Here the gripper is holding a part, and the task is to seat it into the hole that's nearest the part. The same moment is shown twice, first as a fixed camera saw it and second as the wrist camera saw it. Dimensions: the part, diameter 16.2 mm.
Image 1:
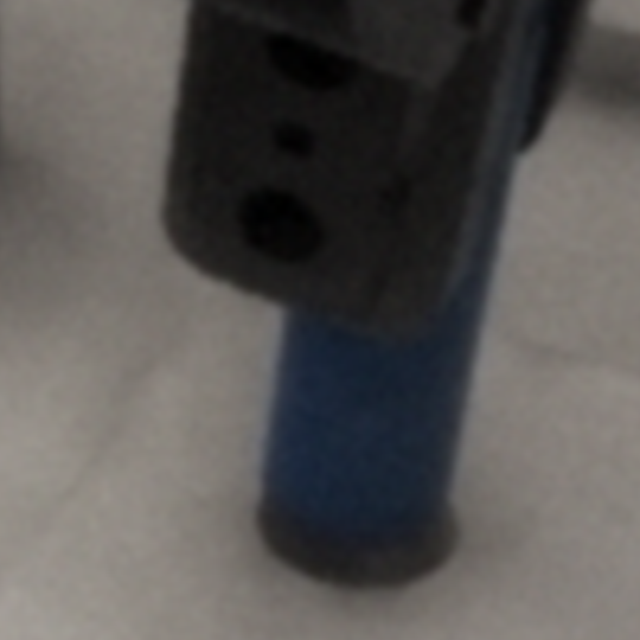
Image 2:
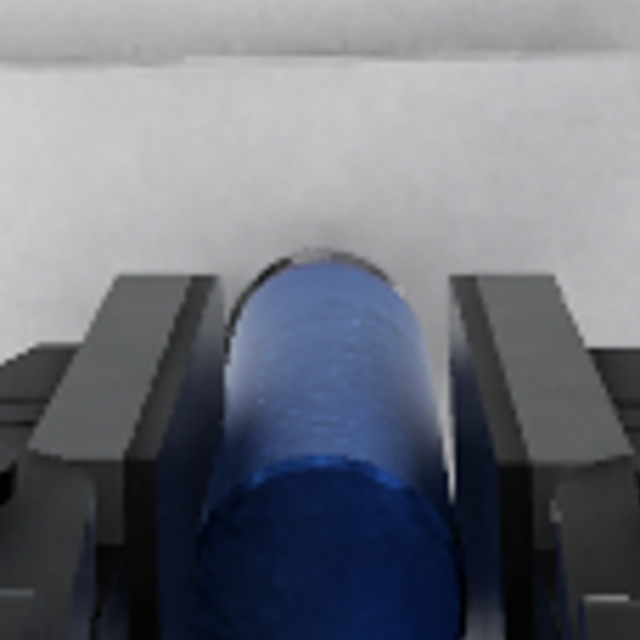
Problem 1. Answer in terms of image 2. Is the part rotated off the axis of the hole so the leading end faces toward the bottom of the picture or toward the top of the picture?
up
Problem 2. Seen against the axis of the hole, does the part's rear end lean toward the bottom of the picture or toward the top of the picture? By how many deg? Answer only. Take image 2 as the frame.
down, 5.2°
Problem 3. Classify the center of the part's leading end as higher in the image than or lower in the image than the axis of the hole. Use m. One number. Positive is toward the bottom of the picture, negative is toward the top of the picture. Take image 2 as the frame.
-0.001
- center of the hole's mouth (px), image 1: (358, 521)
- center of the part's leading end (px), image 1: (355, 482)
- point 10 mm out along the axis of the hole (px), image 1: (368, 427)
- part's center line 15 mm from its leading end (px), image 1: (376, 356)
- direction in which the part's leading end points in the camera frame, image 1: [-0.03, 0.57, 0.82]
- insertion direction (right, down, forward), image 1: [-0.01, 0.70, 0.71]
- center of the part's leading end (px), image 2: (329, 355)
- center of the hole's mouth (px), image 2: (322, 356)
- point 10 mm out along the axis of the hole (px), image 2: (338, 378)
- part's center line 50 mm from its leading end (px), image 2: (323, 594)
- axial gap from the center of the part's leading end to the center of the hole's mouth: 0.004 m
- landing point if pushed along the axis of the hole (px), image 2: (323, 347)
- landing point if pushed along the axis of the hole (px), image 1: (351, 518)
